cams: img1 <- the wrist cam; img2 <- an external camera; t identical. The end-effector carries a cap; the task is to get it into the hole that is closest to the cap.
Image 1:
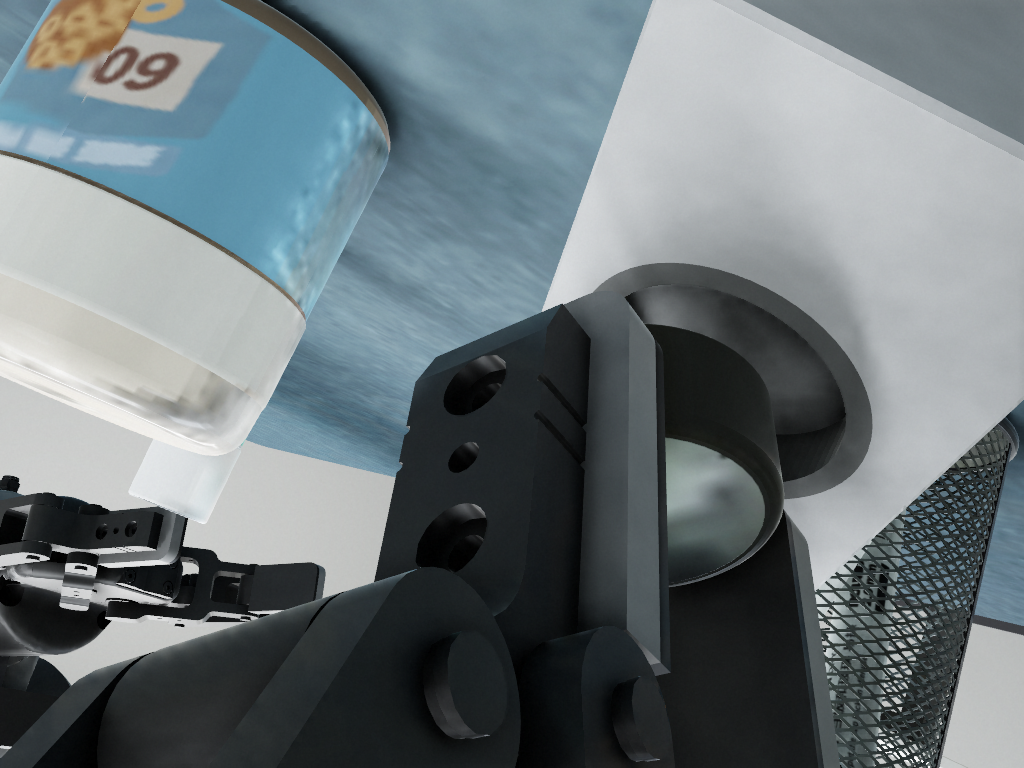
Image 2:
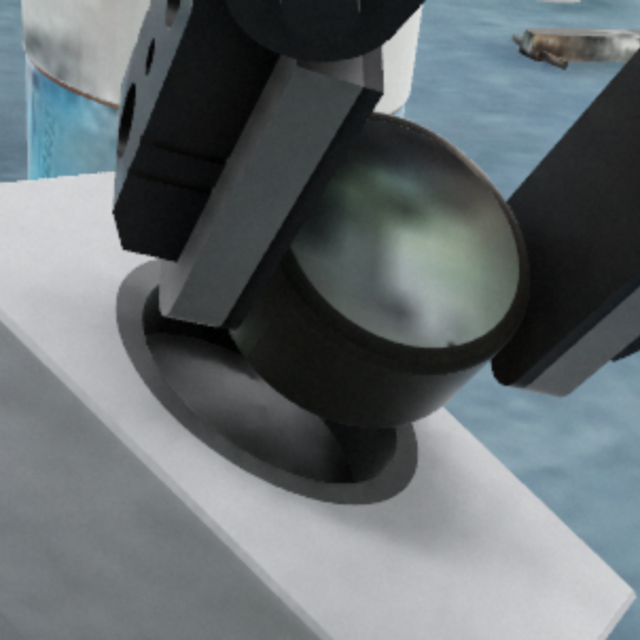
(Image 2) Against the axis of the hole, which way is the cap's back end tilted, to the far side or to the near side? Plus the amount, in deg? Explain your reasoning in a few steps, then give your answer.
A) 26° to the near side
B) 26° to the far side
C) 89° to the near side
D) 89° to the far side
If it were straight, the cap would be seen about 65° from end-on
It's seen about 39° from end-on
Its back end leans 65 - 39 = 26° to the near side, so its leading end points to the far side
Final answer: A
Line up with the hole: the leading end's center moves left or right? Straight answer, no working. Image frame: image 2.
Left
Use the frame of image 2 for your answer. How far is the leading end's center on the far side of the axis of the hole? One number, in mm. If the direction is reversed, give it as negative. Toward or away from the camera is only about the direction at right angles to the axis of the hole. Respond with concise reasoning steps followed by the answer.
Image 2: leading end at (347, 305), hole at (275, 376)
Image 1: leading end at (635, 413), hole at (713, 390)
Let g be the gap along the axis, d the offset away from image 2's camera, and s the offset to the right in image 2
s ≈ 1.7 mm
In image 2 it looks 10.7 mm out along the axis: 0.87 g + 0.49 d = 10.7
In image 1 it looks -6.3 mm across the axis (right is positive): -0.97 d - 0.25 s = -6.3
Solving: g = 8.9 mm, d = 6.1 mm
Final answer: 6.1
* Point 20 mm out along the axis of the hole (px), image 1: (642, 514)
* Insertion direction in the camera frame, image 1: [0.49, -0.66, 0.58]
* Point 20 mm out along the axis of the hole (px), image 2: (379, 232)
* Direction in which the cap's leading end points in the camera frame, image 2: [-0.48, 0.35, 0.81]
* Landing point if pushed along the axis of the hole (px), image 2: (304, 363)
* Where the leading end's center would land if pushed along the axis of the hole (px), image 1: (666, 363)
